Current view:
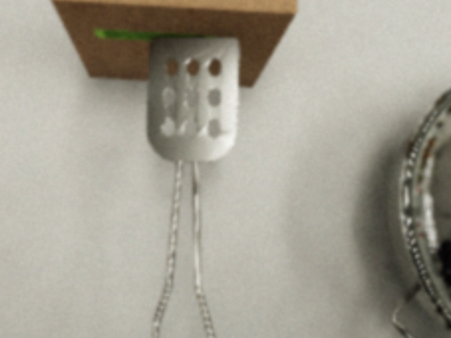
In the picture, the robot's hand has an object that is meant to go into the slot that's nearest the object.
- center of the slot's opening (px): (155, 36)
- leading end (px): (194, 37)
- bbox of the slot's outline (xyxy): [102, 29, 208, 43]
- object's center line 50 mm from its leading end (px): (186, 210)
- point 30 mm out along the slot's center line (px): (147, 134)
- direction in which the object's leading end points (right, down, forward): [0.06, -0.94, 0.32]
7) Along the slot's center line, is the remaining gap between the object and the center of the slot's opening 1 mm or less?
yes
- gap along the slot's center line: 0.4 mm
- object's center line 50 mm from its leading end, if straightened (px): (185, 210)
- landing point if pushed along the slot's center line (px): (194, 35)
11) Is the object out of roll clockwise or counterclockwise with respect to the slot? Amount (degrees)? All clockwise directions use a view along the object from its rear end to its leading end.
counterclockwise, 7 degrees
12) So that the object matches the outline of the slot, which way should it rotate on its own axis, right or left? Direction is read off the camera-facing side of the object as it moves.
right
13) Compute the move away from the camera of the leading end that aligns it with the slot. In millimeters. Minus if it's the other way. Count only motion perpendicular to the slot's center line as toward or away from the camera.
2.8
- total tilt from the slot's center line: 1 degree
